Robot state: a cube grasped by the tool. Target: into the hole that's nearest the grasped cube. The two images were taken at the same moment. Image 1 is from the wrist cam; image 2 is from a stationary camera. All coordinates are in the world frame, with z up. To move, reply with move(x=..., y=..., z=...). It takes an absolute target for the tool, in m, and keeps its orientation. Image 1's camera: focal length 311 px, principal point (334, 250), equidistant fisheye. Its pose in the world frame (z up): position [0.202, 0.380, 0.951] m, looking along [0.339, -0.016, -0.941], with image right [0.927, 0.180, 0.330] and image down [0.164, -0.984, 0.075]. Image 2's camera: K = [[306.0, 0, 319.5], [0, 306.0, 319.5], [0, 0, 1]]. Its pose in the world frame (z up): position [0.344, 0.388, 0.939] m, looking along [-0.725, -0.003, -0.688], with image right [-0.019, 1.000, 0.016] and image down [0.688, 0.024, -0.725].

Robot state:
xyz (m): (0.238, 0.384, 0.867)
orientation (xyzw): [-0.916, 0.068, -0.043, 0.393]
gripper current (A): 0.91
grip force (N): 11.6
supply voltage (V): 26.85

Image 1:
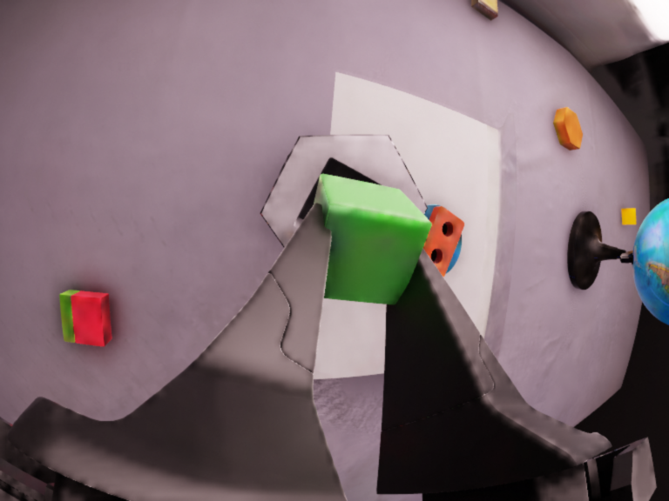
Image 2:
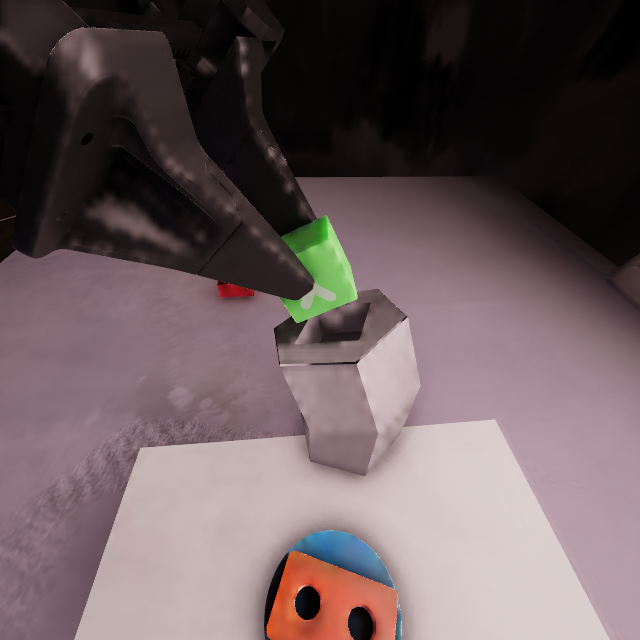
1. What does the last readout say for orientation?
[-0.916, 0.068, -0.043, 0.393]
